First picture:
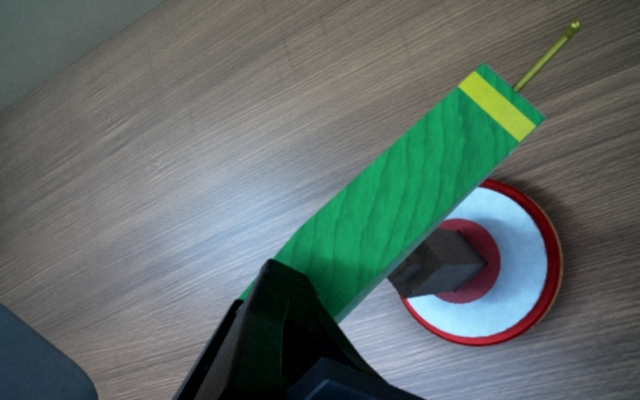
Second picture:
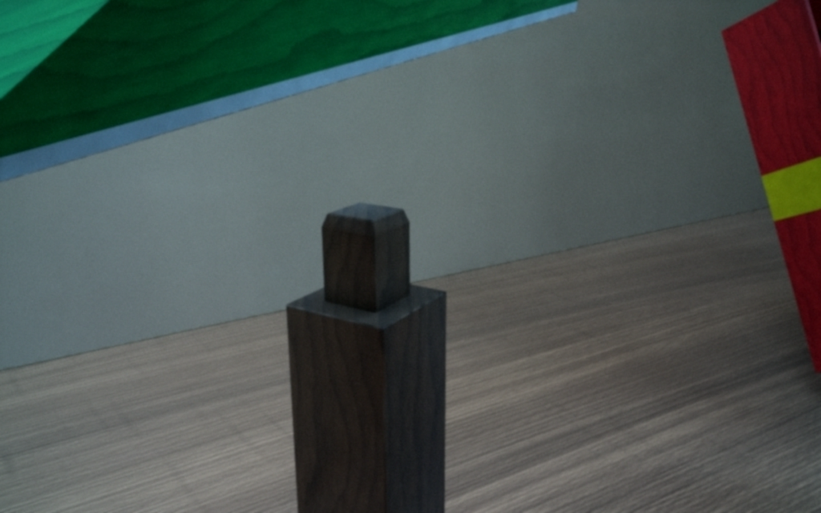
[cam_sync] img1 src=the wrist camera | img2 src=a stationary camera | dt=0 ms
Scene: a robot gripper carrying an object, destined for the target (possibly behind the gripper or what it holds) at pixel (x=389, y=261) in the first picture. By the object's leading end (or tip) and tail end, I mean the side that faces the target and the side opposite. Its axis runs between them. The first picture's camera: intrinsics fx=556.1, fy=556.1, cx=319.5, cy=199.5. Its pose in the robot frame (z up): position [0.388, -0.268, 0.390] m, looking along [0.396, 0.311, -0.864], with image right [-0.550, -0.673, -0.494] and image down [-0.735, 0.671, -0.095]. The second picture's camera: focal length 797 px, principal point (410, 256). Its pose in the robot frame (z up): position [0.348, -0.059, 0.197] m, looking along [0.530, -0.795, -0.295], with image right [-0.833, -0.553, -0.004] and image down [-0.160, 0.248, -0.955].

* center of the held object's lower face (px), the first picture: (352, 262)
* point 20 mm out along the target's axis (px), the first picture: (371, 261)
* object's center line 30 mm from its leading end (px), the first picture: (320, 281)
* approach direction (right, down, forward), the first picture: [0.49, 0.10, 0.86]
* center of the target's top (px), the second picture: (365, 210)
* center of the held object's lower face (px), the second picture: (354, 46)
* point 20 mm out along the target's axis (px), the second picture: (363, 117)
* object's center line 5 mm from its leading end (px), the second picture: (356, 21)
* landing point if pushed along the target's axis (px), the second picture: (358, 211)
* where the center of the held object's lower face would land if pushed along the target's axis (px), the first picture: (386, 262)

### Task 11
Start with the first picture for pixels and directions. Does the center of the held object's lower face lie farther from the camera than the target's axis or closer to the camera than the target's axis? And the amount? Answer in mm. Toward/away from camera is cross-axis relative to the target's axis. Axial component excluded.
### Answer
farther, 2 mm

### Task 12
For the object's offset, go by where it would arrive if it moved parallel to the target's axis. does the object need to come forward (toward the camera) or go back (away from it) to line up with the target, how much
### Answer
forward, 2 mm

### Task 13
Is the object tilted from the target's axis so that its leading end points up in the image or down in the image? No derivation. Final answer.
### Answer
up

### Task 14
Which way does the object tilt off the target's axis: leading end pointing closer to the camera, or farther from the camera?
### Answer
farther
